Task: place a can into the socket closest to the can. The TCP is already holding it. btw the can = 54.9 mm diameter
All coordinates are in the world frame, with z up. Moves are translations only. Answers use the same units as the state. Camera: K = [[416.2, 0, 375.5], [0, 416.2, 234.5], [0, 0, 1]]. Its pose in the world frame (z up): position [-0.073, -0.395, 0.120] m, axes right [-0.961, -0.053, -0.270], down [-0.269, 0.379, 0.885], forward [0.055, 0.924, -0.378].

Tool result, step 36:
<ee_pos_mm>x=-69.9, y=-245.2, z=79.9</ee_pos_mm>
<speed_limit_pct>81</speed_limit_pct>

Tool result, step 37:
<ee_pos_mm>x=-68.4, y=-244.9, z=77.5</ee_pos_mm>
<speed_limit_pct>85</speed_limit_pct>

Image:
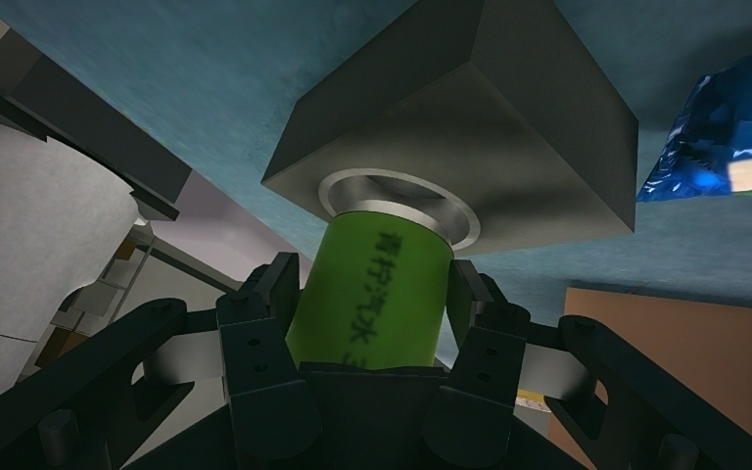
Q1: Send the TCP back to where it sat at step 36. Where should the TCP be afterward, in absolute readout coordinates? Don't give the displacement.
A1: x=-69.9, y=-245.2, z=79.9

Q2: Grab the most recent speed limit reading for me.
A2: 85%
